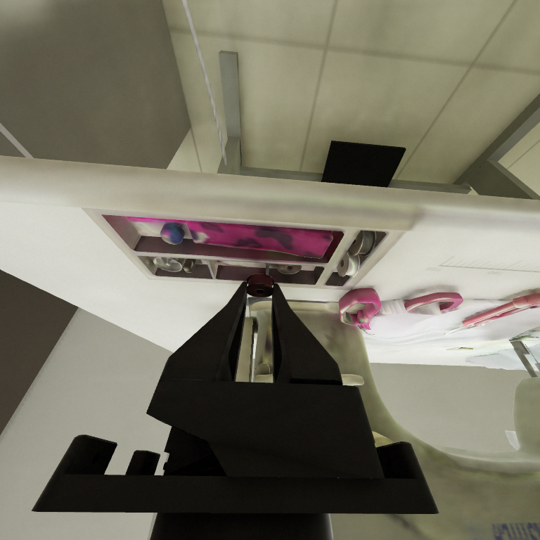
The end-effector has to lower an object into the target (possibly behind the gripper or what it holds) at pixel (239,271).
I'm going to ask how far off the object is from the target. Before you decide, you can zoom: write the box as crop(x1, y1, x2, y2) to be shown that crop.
crop(180, 180, 370, 370)
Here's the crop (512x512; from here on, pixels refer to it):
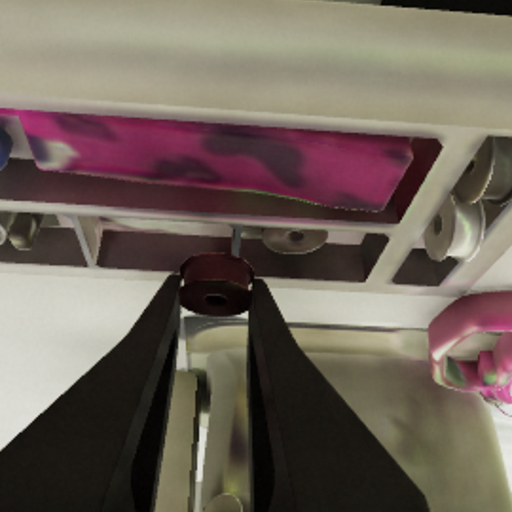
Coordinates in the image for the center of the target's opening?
[160, 247]
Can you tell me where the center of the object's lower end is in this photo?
[217, 272]
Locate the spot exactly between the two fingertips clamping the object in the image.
[216, 291]
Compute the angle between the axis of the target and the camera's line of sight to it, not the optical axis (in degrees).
58.3
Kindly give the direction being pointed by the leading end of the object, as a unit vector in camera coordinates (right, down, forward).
[0.04, -0.83, 0.56]
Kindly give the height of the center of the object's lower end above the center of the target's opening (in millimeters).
13.0
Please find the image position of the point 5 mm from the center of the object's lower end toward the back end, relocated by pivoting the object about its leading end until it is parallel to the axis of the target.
[216, 288]
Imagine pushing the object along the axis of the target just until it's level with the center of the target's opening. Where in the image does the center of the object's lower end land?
[219, 233]
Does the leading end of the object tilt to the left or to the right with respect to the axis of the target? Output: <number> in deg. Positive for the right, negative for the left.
1.0
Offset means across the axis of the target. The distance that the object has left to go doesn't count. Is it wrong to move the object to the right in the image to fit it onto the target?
Yes
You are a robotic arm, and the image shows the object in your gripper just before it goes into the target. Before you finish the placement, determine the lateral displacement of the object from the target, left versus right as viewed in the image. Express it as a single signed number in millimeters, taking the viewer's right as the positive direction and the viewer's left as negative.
+17.0 mm
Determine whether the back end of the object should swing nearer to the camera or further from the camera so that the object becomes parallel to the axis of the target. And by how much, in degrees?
1.0° further
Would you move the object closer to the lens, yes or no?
No
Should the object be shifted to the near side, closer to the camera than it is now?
No
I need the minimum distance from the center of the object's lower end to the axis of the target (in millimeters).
20.2
